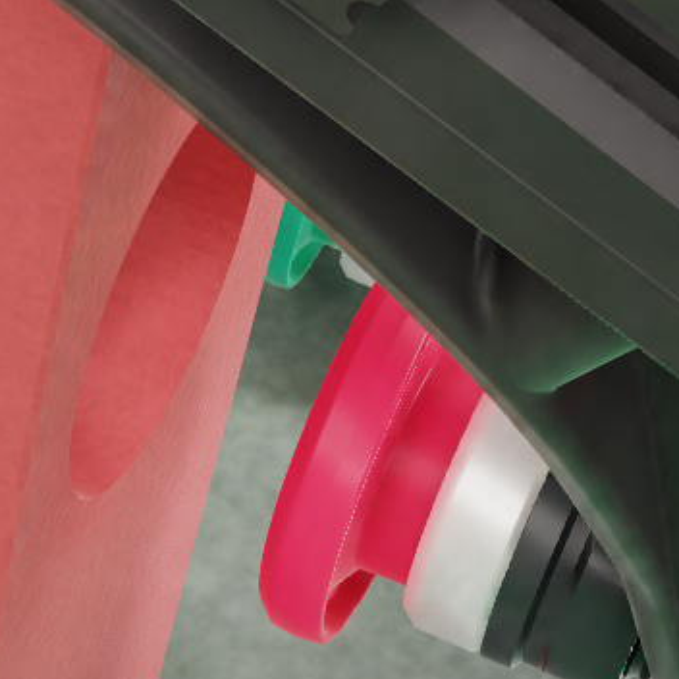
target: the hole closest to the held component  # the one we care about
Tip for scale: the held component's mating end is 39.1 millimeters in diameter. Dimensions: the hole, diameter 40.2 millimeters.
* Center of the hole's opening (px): [169, 294]
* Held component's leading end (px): [327, 413]
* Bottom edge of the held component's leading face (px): [251, 593]
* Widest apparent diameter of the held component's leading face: 394 px
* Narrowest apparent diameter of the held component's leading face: 64 px
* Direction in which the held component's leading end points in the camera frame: [-0.87, -0.39, 0.31]
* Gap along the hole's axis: 16.8 mm
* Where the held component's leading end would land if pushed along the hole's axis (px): [157, 345]
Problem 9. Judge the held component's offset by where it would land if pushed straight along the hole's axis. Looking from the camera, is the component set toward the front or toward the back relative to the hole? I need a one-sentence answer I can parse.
It is set toward the back.
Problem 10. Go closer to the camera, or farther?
Closer.
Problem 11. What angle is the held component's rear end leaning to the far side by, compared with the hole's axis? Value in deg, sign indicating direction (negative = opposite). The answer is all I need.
-1
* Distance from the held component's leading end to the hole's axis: 5.8 mm
